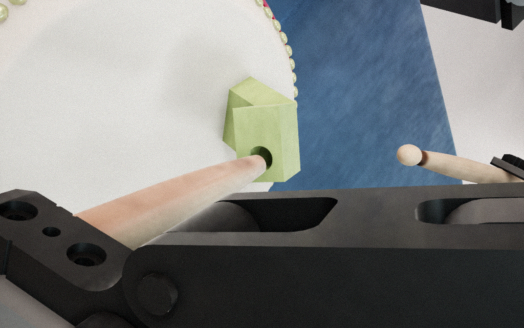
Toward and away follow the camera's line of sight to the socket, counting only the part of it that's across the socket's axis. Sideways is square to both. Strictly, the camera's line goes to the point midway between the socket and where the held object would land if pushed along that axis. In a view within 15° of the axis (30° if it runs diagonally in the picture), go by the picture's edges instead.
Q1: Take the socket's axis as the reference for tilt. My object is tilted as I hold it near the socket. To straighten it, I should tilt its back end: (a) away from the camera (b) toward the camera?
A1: b
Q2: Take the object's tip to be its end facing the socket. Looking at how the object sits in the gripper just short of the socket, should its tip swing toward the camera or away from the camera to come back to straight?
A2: Its tip should swing 7° away from the camera.
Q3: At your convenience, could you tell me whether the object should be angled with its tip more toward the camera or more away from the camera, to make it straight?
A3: Away
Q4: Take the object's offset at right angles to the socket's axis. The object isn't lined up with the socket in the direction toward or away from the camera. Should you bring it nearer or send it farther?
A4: Farther
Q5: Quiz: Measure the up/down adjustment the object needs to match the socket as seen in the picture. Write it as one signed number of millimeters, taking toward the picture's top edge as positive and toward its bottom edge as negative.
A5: +2 mm
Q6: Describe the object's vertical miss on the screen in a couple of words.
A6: Too far down
